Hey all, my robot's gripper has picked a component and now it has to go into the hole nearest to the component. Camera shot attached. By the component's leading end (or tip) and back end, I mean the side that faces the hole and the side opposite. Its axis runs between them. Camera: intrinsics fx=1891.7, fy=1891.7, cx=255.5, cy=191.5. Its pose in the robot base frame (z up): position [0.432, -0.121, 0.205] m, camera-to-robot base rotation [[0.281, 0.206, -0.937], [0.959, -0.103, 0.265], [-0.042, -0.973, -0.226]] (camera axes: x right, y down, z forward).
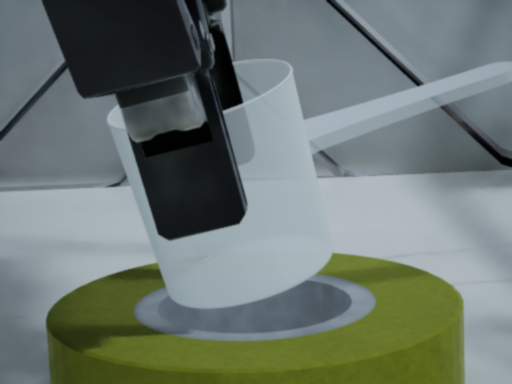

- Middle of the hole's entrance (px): (254, 304)
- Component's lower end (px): (251, 272)
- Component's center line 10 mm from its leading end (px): (241, 236)
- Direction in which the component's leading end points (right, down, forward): [0.26, 0.92, 0.30]
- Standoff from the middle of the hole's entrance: 8 mm
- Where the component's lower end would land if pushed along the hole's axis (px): (252, 302)

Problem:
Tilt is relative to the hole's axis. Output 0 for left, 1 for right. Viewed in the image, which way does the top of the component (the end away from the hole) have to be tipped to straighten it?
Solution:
1

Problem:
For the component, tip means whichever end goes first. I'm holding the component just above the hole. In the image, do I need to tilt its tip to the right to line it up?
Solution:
No

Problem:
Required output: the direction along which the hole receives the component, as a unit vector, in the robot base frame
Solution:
[0.00, 0.00, -1.00]

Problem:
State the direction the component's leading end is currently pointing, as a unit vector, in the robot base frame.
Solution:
[-0.02, 0.24, -0.97]

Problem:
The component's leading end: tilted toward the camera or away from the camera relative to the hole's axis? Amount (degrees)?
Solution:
Away, 4.9 deg

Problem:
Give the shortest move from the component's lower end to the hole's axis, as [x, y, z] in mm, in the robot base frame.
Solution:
[1.1, 0.1, 0.0]
